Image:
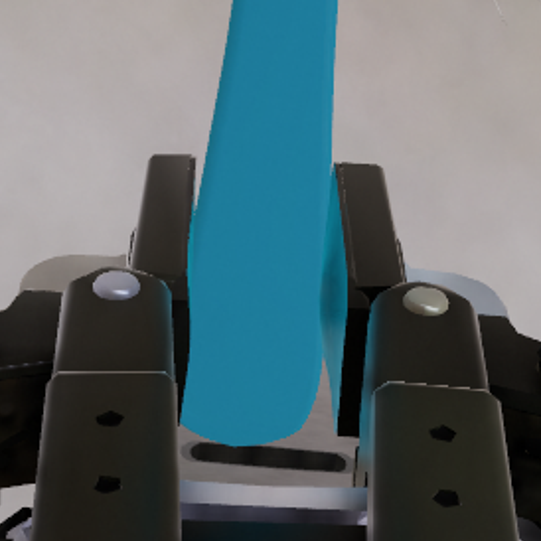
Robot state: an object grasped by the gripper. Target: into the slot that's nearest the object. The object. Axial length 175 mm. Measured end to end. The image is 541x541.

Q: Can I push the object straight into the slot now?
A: Not yet. Tilt the object's tail end 14° away from the camera, pivoting on its leading end. Shift the object 6 mm right and 9 mm away from the camera. Then guide it straight in.
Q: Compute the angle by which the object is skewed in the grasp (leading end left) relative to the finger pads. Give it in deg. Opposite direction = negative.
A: 2
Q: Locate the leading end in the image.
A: (236, 438)
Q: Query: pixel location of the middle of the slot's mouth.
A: (268, 456)
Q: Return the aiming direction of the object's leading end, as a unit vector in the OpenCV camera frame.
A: [-0.10, 0.83, 0.55]
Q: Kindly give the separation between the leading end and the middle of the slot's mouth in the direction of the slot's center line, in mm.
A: 7
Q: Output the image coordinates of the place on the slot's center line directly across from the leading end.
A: (272, 420)
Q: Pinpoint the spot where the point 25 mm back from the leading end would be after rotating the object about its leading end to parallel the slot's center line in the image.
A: (250, 290)
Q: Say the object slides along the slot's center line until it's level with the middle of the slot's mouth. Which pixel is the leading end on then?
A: (232, 476)
